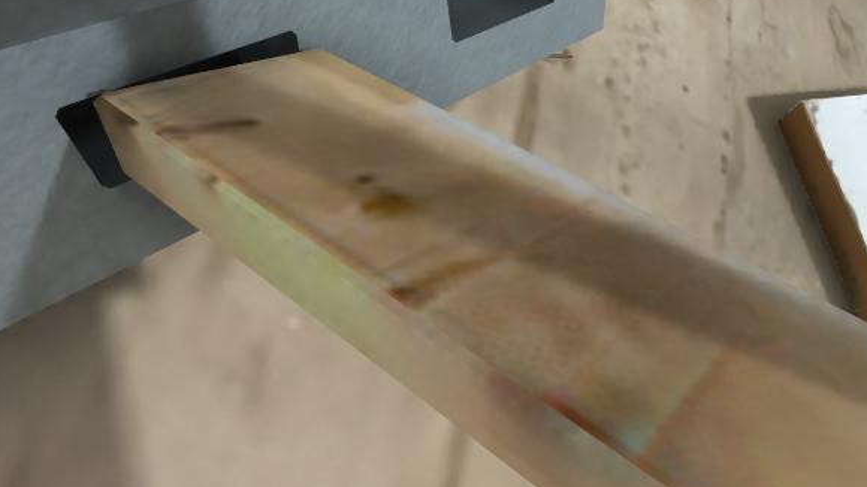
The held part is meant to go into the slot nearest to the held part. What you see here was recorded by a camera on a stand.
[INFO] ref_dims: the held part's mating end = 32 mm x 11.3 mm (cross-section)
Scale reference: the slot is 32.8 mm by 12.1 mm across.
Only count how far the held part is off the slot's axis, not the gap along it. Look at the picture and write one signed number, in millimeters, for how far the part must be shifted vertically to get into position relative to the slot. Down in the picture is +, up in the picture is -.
+1.7 mm
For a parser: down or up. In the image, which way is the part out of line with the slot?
up
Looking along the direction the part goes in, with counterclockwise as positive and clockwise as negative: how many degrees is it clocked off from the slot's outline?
-8°
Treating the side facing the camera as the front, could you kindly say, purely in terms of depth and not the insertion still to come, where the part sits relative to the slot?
Behind it
